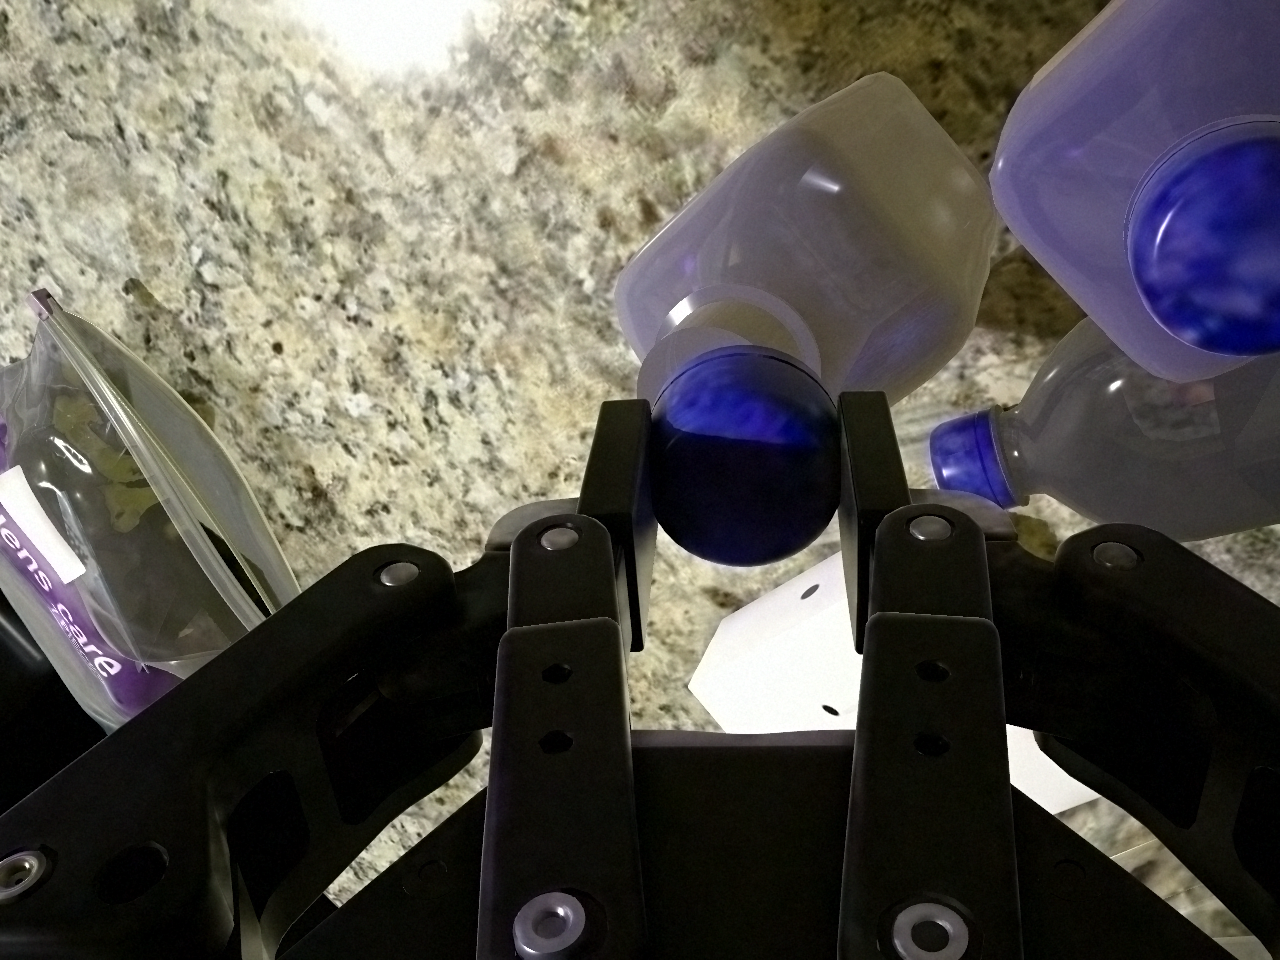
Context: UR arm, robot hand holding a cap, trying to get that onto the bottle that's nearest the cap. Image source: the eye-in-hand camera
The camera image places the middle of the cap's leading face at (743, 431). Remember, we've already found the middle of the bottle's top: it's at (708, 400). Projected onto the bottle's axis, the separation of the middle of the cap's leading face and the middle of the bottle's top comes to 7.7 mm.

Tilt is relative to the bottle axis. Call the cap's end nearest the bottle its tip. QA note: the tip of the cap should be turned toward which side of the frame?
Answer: Right
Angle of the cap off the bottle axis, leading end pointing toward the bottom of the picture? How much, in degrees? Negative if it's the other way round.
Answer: -5
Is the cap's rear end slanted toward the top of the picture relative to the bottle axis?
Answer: no
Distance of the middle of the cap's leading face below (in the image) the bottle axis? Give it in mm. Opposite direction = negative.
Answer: 1.5
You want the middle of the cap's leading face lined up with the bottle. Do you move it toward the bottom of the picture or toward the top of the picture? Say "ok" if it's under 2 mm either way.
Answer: ok
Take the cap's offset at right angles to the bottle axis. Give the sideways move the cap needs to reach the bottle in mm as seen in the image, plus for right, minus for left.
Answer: -8.3 mm
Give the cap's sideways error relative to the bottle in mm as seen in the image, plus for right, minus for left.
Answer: +8.3 mm
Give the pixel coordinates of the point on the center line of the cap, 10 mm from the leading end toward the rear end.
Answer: (743, 462)
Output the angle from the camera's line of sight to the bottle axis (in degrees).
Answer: 26°
